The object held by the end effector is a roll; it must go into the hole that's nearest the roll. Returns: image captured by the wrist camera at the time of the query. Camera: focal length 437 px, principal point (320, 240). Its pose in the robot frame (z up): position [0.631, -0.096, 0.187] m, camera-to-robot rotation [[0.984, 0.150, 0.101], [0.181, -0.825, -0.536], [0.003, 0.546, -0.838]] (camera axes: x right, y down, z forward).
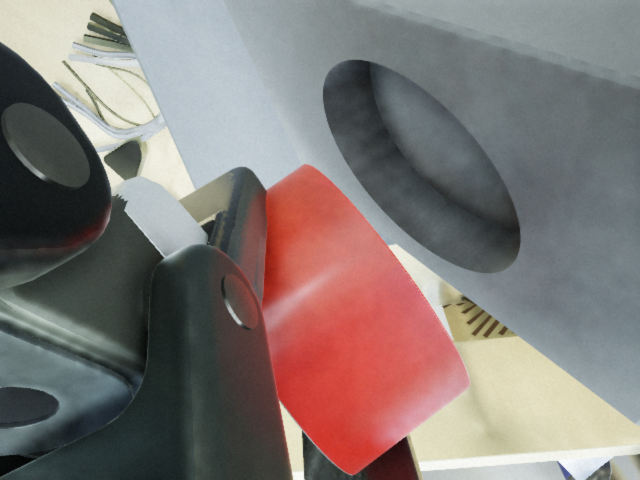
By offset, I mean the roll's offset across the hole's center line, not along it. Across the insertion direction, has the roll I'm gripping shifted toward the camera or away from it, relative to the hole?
It has shifted toward the camera.
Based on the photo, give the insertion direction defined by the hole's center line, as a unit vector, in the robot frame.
[0.65, 0.57, -0.50]
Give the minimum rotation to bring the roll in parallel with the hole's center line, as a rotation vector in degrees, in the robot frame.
[-5, 7, 2]
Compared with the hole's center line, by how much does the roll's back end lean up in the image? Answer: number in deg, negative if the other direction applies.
6.2
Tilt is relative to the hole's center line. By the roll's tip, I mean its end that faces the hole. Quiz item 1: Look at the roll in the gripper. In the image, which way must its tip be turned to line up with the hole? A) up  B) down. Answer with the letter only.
A
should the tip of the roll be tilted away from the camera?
yes
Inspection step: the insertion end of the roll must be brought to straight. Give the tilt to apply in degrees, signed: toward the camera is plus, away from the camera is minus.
-5.7°
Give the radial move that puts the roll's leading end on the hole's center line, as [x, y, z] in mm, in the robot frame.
[-8.0, 4.0, -5.8]
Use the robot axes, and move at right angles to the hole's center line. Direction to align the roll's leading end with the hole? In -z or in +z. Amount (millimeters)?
-z, 6 mm
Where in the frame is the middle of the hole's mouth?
(408, 176)
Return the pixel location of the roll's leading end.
(379, 273)
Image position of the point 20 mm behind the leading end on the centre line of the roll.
(295, 334)
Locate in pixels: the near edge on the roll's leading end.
(403, 264)
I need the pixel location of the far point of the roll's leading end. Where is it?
(366, 278)
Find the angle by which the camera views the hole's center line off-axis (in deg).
65.9 deg
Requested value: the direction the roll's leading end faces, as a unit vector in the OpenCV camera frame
[0.81, -0.58, 0.07]
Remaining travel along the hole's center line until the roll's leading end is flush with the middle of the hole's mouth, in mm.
19 mm
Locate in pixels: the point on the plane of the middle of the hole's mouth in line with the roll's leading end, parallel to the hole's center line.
(445, 213)
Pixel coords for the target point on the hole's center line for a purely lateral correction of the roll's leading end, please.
(342, 234)
